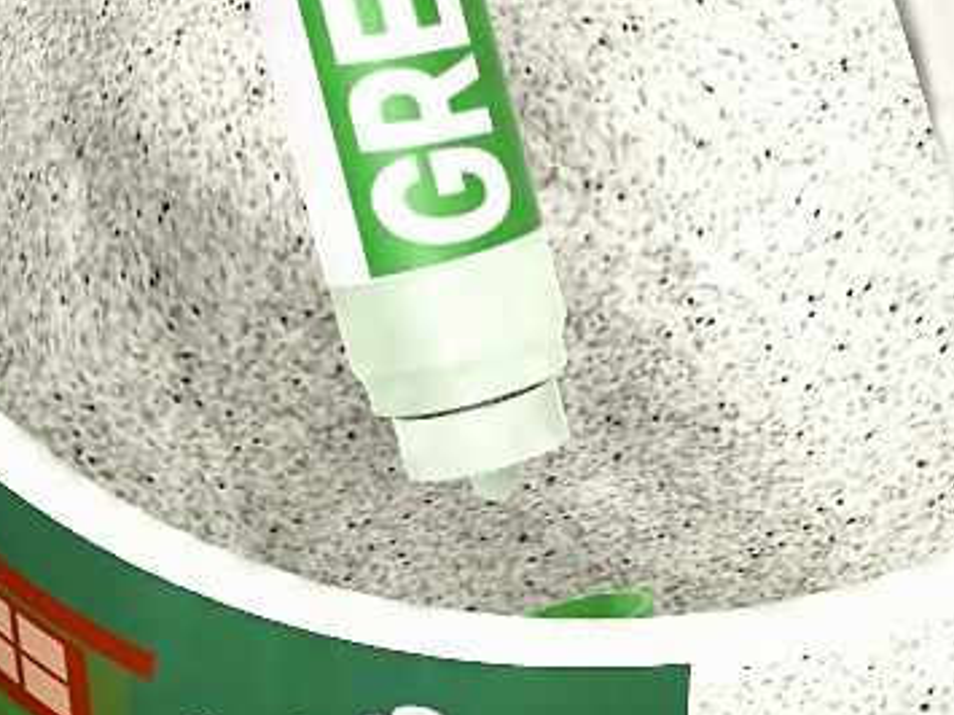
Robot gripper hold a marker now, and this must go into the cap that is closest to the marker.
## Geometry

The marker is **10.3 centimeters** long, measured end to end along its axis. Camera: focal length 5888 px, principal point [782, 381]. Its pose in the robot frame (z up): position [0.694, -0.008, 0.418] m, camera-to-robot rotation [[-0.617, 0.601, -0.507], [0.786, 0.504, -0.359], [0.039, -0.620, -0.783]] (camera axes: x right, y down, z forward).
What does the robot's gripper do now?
Swing the marker's rear end 3° left, pivoting on its leading end. Move the marker 1 mm right and 1 mm farther from the camera. Then slide it straight in.
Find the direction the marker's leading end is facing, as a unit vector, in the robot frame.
[0.34, 0.61, -0.72]
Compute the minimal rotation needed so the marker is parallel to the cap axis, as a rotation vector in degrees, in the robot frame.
[0, 2, 2]
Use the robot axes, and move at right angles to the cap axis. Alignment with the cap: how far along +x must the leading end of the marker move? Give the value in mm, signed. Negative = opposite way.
-2
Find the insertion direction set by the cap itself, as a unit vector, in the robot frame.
[0.29, 0.62, -0.73]
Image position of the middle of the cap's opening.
[559, 625]
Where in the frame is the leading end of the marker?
[500, 500]
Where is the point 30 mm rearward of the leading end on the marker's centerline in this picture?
[406, 141]
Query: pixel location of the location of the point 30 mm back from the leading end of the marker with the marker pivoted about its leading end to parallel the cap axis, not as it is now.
[389, 147]
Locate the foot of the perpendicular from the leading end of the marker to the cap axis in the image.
[517, 491]
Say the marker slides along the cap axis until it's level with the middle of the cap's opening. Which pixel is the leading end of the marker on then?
[543, 634]
